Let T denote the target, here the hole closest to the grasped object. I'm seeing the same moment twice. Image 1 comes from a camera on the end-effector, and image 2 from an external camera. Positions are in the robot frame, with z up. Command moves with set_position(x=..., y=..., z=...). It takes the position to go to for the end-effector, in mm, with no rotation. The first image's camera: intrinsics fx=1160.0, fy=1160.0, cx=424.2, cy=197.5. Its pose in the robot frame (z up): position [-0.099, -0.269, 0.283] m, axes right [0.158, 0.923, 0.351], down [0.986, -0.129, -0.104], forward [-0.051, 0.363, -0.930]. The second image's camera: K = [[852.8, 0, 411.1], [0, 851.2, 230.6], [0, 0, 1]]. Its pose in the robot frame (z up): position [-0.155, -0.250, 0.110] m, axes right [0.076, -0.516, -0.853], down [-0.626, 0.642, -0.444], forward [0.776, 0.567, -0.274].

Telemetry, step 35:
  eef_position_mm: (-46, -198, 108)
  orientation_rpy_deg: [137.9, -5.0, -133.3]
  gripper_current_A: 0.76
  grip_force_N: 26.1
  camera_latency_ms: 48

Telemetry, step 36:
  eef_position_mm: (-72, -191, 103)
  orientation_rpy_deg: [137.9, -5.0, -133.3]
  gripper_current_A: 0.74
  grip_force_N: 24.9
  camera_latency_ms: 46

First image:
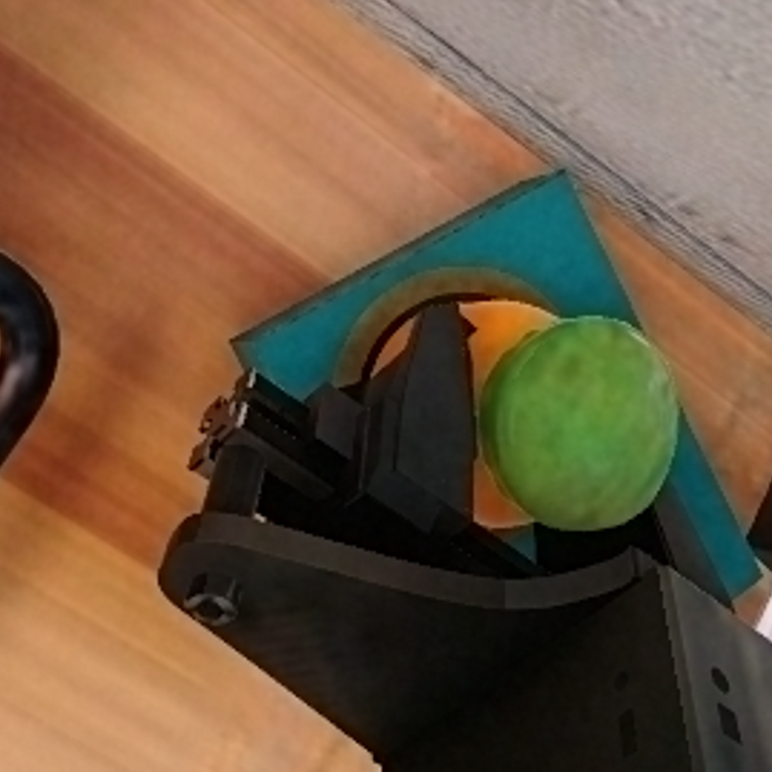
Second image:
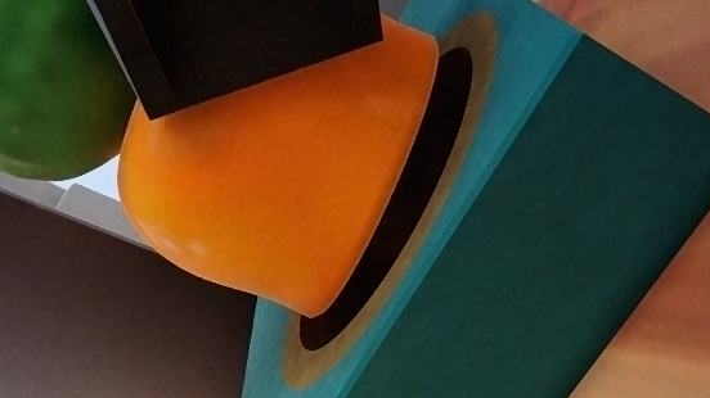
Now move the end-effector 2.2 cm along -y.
set_position(x=-72, y=-213, z=103)
